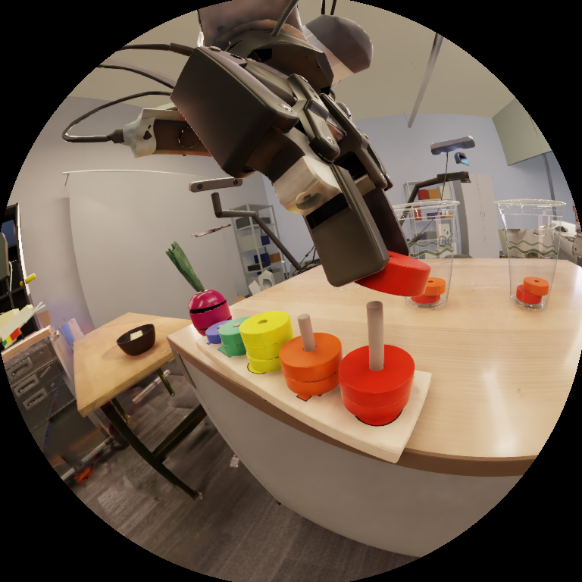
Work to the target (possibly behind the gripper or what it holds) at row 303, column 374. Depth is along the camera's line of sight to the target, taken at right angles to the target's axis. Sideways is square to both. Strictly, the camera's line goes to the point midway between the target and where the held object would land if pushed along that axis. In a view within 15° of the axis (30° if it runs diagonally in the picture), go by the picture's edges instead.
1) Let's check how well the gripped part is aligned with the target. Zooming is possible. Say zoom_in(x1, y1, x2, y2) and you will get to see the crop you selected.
zoom_in(290, 190, 420, 320)
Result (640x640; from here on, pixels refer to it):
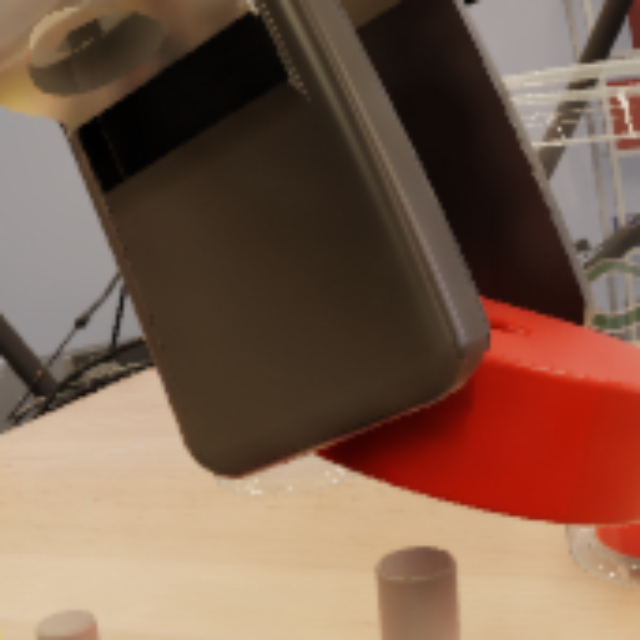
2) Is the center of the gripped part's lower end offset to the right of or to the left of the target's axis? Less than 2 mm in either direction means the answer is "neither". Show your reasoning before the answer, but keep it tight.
Lower end at [453, 439], target at [415, 560]
Gap along the axis ≈ 8.4 mm
Pushed straight on, it lands at [460, 534]
Its miss has a component of 46.8 px to the right
Scale that way ≈ 11.75 px/mm
Offset = 46.8 / 11.75 = 4.0 mm
So: right
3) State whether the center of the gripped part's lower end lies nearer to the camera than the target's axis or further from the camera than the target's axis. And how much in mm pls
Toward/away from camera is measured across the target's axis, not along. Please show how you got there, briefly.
Lower end at [453, 439], target at [415, 560]
Gap along the axis ≈ 8.4 mm
Pushed straight on, it lands at [460, 534]
Its miss has a component of 21.4 px further from the camera
Scale that way ≈ 4.34 px/mm
Offset = 21.4 / 4.34 = 4.9 mm
So: 4.9 mm further
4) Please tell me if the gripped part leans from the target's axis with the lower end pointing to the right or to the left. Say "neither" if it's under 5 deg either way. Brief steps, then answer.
Lower end at [453, 439]
10 mm back along its center line: [480, 321]
If it were straight, that would be at [440, 319]
The difference has a component of 39.2 px to the right
At about 12.06 px/mm, that's 39.2 / 12.06 = 3.3 mm
Its rear end leans asin(3.3 / 10) = 19° that way, so its lower end points to the left
So: left
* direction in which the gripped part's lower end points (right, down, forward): [-0.11, 0.92, 0.37]
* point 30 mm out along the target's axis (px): [369, 182]
